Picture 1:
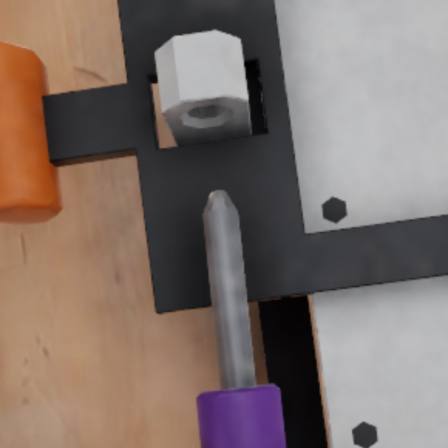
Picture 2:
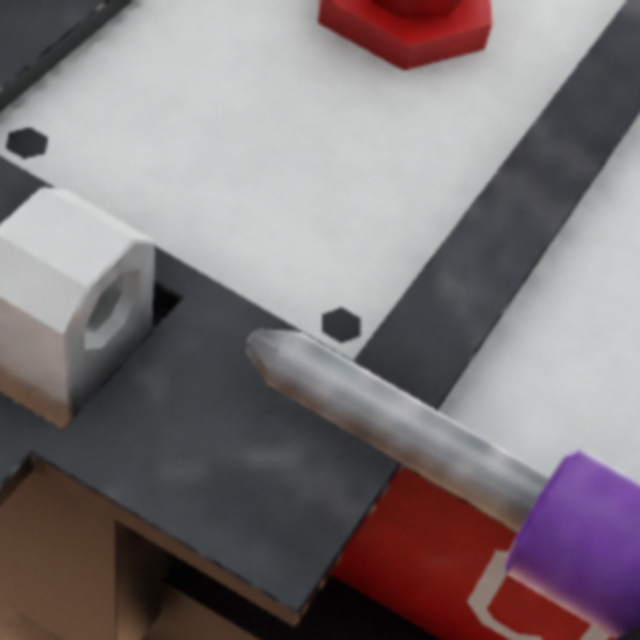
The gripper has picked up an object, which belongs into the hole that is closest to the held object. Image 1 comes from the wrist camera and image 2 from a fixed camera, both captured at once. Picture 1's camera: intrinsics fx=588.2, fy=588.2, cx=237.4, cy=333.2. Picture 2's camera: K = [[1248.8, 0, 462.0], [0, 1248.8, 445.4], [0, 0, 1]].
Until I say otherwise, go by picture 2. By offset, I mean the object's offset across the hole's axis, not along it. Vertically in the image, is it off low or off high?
High
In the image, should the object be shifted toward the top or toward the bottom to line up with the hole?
Toward the bottom
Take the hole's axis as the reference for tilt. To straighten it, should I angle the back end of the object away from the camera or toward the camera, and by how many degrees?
Away from the camera, 3 degrees
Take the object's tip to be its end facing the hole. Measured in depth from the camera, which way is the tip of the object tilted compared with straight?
Away from the camera
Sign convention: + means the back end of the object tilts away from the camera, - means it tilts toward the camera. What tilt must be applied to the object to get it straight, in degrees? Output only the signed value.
+3
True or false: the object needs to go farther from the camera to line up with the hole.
True
